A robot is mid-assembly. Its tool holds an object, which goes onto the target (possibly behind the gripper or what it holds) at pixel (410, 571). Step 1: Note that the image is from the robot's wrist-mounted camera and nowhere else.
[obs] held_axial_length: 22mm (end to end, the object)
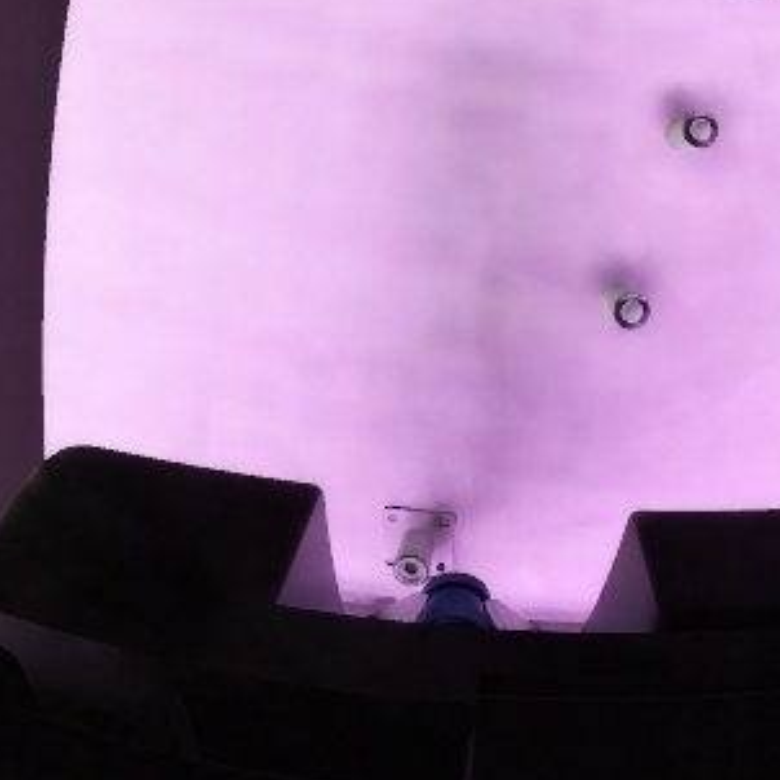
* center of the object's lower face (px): [455, 597]
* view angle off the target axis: 29°
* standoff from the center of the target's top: 16.5 mm
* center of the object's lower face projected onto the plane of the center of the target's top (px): [459, 561]
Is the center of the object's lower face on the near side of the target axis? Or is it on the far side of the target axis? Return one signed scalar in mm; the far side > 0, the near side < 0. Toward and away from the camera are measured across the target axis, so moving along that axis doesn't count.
-4.6
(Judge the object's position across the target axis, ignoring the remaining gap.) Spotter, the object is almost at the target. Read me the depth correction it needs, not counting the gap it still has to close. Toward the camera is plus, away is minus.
-4.6 mm
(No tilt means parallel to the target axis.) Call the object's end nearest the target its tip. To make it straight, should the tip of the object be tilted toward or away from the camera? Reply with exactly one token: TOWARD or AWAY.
AWAY
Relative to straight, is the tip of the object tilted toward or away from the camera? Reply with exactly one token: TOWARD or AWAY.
TOWARD
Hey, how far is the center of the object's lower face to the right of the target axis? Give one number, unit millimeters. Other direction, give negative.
10.3
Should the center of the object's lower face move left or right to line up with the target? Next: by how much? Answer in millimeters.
left, 10.3 mm
